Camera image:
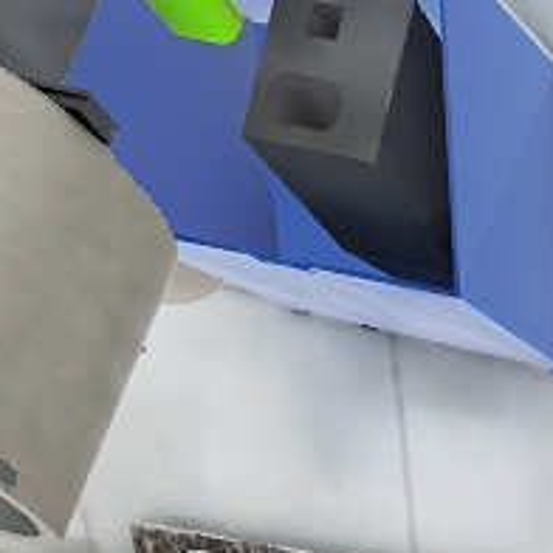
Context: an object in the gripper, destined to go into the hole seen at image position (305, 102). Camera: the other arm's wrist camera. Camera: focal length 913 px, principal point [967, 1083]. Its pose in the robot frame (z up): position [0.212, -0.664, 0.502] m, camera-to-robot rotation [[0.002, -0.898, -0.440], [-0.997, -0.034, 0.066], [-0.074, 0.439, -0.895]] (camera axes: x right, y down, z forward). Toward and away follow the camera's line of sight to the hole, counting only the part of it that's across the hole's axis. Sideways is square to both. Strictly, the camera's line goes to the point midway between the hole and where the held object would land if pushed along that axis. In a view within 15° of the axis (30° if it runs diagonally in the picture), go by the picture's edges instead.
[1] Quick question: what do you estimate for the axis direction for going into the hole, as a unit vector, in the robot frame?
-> [-0.42, -0.05, -0.91]

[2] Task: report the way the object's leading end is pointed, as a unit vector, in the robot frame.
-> [-0.42, -0.04, -0.91]

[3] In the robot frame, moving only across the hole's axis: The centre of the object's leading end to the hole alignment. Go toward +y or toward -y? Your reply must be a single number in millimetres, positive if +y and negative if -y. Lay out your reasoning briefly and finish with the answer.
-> Move to the right ≈ 7.5 mm, along [0.61, -0.75, -0.24]
Move away from the viewer ≈ -10.4 mm, along [0.67, 0.66, -0.35]
y: 7.5 × -0.75 + -10.4 × 0.66 = -12.5 mm
So: -12.5

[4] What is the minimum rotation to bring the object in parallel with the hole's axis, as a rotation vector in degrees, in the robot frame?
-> [0, 0, 0]

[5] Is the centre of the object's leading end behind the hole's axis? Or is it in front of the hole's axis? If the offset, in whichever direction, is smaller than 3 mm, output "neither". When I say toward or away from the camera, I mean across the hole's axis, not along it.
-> Behind

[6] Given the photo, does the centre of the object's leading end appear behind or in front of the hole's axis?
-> Behind

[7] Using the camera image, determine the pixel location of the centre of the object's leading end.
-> [210, 23]

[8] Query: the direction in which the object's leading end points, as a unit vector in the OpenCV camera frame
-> [0.11, -0.02, 0.99]

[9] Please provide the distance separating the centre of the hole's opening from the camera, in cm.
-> 49.2 cm

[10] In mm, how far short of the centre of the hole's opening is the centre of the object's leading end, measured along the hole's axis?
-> 21.5 mm

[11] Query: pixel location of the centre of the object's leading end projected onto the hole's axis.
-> [247, 28]

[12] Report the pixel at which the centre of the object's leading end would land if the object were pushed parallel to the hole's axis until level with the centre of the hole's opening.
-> [271, 96]

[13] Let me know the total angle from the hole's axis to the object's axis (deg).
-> 0°
